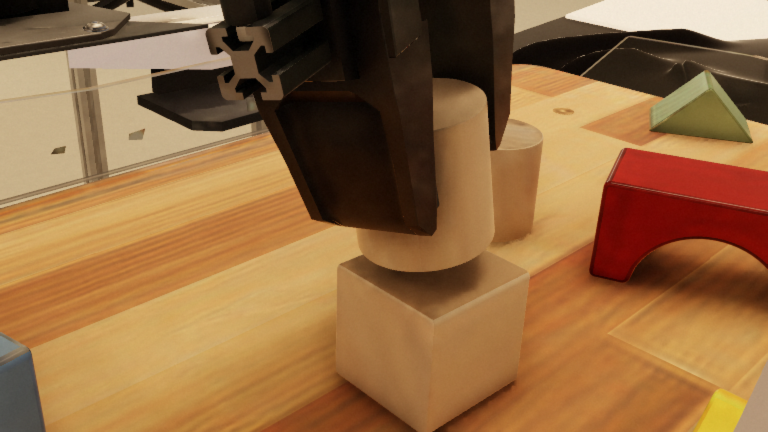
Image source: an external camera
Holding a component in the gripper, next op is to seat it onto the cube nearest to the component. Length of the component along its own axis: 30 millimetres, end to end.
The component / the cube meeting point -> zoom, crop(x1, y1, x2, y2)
crop(270, 10, 640, 380)
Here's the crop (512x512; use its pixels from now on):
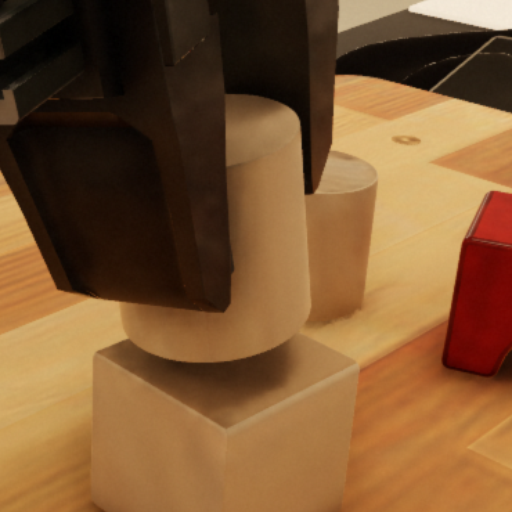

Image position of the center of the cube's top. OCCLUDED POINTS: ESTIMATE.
[226, 355]

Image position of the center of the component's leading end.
[215, 311]

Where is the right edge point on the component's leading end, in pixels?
[311, 305]

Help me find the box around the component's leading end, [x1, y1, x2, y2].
[122, 265, 311, 363]

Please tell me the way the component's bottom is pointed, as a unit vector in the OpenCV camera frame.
[0.12, 0.87, 0.49]

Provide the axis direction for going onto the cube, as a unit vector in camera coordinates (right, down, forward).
[-0.03, 0.90, 0.44]

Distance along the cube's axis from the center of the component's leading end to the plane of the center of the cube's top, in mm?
7 mm

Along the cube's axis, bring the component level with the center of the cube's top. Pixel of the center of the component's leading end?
[213, 348]

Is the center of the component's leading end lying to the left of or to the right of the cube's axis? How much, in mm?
left, 2 mm

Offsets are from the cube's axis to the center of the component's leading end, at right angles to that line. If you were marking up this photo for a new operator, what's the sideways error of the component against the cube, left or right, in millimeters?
Left, 2 mm

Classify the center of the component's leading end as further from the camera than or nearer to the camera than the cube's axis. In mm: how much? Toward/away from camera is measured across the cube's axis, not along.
further, 2 mm

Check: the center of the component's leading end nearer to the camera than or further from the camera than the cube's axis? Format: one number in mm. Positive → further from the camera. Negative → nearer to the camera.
2

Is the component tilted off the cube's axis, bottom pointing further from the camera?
yes

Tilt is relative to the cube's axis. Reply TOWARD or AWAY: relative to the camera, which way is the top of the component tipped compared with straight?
TOWARD

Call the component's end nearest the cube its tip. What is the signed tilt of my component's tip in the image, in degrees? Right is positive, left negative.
8.1°

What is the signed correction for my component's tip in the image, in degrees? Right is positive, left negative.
-8.1°

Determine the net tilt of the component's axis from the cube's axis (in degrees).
9.0°
